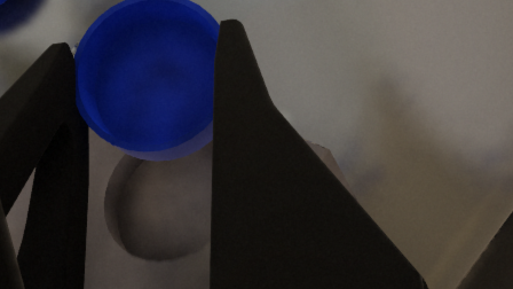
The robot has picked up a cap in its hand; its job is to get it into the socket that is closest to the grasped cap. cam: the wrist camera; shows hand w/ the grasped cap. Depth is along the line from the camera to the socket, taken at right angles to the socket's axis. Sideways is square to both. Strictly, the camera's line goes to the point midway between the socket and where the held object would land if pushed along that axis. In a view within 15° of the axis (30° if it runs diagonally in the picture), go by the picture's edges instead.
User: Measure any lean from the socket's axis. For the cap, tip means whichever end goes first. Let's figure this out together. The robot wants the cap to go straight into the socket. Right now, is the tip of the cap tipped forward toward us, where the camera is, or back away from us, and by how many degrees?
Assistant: Back away from us, 22 degrees.
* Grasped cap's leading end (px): [163, 87]
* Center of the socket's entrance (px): [170, 189]
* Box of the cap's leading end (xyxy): [90, 15, 239, 162]
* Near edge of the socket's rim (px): [211, 240]
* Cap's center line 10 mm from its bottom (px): [151, 72]
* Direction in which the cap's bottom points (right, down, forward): [0.22, 0.29, 0.93]
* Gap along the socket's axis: 26.4 mm
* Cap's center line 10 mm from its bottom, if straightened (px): [140, 58]
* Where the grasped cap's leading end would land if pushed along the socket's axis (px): [213, 152]
